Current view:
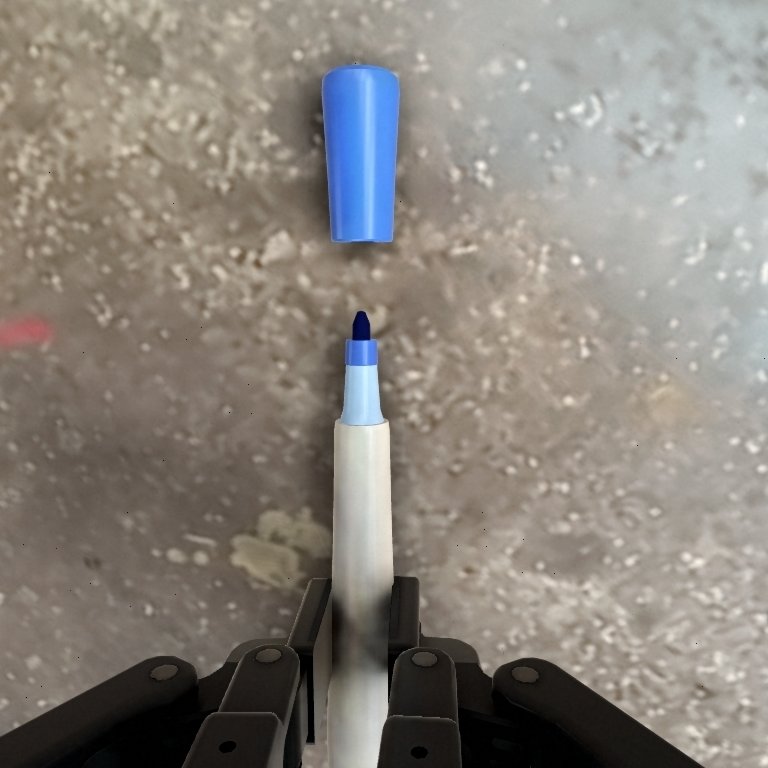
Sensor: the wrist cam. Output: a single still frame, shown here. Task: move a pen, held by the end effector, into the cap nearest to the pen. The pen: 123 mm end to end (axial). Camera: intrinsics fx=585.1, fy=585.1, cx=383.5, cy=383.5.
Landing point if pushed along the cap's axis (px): (360, 241)
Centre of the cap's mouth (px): (362, 241)
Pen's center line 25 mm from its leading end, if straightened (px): (362, 409)
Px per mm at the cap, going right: 4.2
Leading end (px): (361, 310)
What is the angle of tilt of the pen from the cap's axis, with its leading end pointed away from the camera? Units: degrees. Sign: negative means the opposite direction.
5
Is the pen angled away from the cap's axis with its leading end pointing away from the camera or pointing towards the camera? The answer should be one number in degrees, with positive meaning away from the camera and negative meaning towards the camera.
5
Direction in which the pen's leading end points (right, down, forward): [0.00, -0.99, -0.13]
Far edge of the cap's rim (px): (362, 242)
